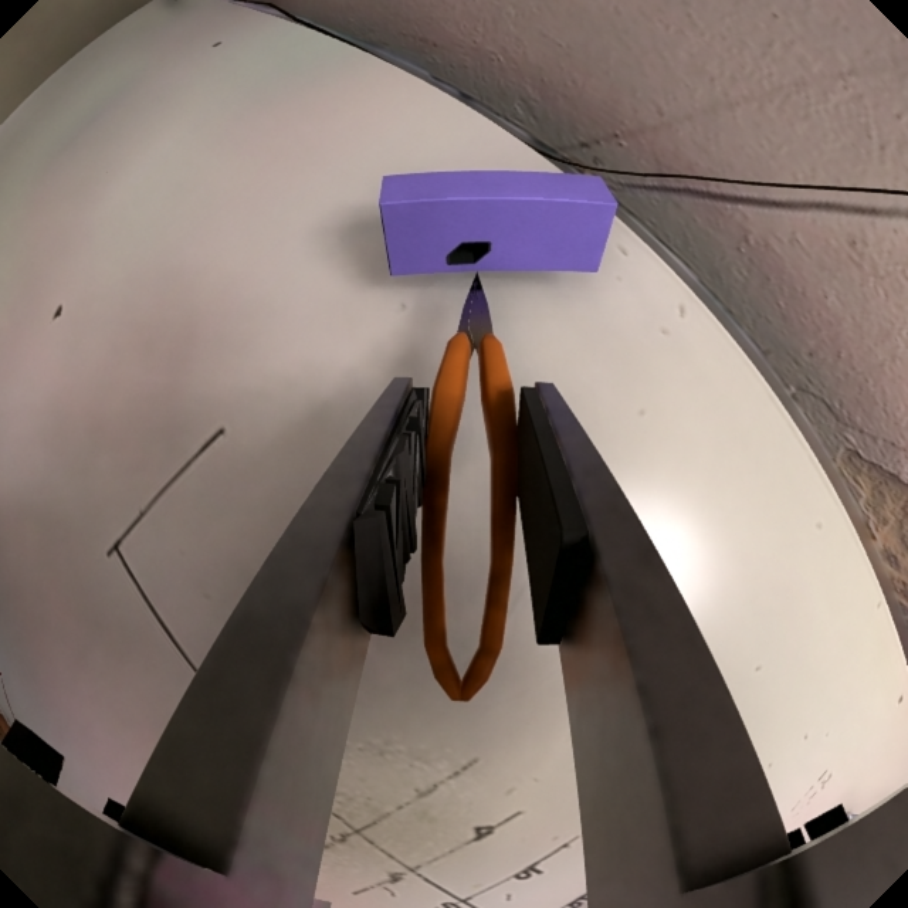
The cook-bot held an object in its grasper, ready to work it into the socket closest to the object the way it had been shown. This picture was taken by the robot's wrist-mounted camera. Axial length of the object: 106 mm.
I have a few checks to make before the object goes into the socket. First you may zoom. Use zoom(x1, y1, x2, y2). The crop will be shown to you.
zoom(400, 200, 550, 350)
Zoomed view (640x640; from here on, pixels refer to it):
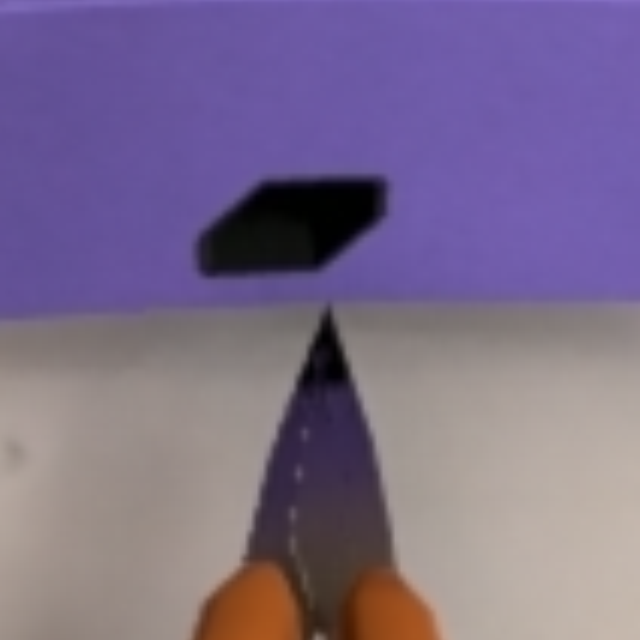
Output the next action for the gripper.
Swing the object's back end 6° right, pivoting on its leading end. Move the object 6.0 mm to the near side. Then slide it straight in.
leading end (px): (325, 307)
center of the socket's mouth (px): (291, 226)
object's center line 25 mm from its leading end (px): (319, 582)
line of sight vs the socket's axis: 38°
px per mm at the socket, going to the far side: 11.8
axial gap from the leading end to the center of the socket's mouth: 1.7 mm
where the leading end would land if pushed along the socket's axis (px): (323, 292)
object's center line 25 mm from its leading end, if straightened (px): (363, 581)
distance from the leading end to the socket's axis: 6.2 mm
